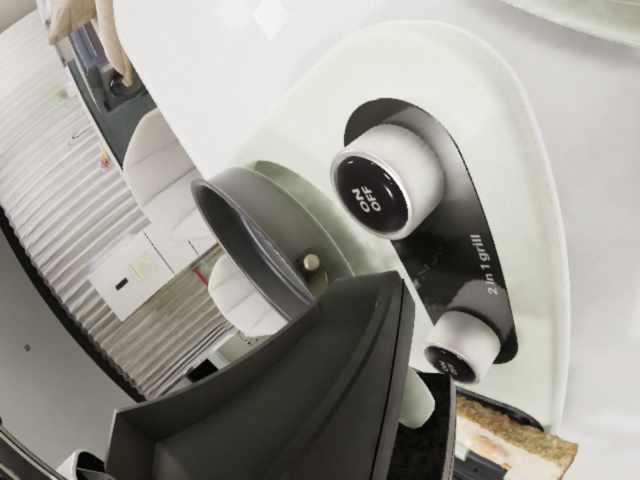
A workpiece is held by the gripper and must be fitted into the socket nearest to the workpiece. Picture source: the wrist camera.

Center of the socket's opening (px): (308, 255)
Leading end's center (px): (291, 247)
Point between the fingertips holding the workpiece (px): (407, 343)
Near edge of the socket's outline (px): (353, 223)
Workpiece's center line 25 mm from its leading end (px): (267, 269)
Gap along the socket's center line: 2.5 mm
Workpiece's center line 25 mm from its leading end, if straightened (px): (267, 268)
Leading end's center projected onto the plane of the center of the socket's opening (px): (294, 245)
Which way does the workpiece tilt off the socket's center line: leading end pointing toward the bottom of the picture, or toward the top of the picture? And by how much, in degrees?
1° up
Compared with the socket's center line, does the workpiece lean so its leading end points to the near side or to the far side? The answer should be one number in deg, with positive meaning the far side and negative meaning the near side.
-1
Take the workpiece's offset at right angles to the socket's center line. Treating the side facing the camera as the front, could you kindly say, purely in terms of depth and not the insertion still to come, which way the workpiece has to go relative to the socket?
Toward the front
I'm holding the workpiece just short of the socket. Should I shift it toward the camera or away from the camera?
I should shift it toward the camera.
